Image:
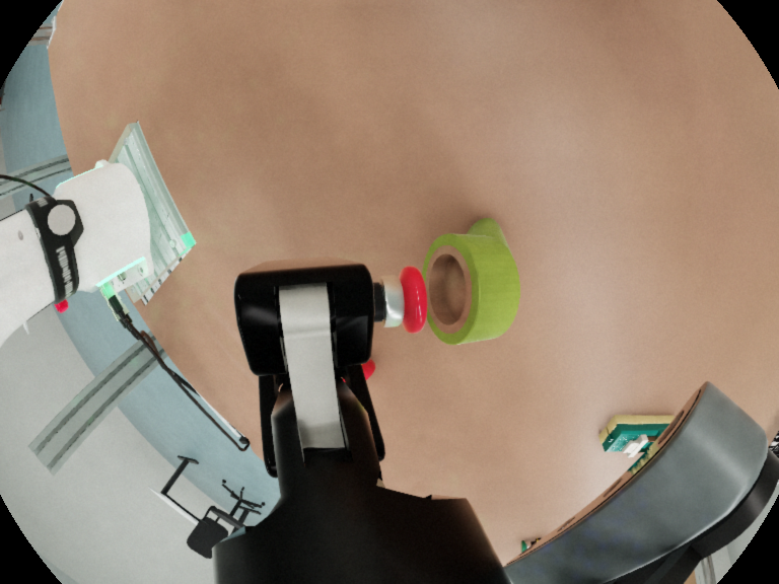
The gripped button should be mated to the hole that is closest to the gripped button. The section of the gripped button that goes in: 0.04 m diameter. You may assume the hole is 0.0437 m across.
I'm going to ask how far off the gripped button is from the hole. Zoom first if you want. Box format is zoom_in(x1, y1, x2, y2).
zoom_in(330, 230, 470, 370)
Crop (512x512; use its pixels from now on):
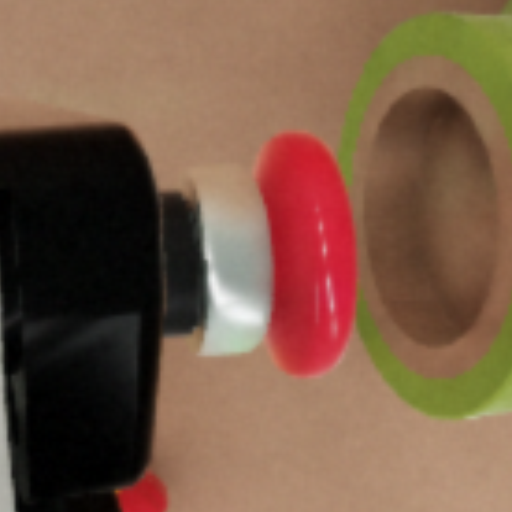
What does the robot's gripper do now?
Swing the gripped button's rear end 8° towards the camera, pivoting on its leading end. Shift the gripped button 4.9 mm up in the image and 3.0 mm towards the camera. Then guide it straight in.
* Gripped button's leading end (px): [326, 252]
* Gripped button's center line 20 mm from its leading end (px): [206, 260]
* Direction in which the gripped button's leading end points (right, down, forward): [0.97, -0.06, 0.22]
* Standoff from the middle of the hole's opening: 17.1 mm
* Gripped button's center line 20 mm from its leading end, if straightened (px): [211, 259]
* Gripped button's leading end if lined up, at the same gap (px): [333, 222]
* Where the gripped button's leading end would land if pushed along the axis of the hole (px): [417, 246]
